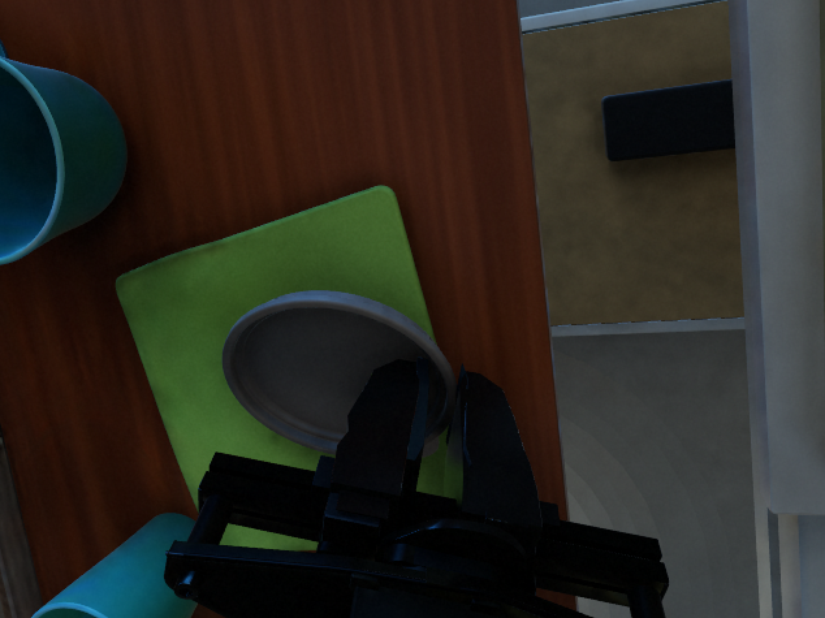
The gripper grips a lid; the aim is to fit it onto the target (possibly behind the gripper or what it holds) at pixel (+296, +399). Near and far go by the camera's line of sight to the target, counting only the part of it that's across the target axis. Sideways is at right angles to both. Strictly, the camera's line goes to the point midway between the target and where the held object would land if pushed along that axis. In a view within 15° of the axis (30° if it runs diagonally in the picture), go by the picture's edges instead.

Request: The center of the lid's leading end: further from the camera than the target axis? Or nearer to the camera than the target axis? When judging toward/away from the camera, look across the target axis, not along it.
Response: Nearer
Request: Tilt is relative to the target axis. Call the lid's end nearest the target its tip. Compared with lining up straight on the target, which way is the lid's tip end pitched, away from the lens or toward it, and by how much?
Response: Toward the lens, 20°
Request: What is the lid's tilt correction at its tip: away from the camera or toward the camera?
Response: The tip needs 20° away from the camera.
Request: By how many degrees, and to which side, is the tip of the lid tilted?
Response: 18° to the left
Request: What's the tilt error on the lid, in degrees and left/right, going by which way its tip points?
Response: 18° left
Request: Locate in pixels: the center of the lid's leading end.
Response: (341, 368)
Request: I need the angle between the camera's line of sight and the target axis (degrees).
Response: 33
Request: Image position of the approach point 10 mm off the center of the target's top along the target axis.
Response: (284, 413)
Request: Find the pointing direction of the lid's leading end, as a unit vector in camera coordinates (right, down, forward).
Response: [0.19, -0.61, 0.77]
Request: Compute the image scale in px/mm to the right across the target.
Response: 3.2
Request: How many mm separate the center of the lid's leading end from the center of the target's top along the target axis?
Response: 13.5 mm
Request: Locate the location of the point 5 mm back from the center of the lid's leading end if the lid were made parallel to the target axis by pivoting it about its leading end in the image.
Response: (336, 375)
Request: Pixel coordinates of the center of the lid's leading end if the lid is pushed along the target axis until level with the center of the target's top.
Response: (354, 351)
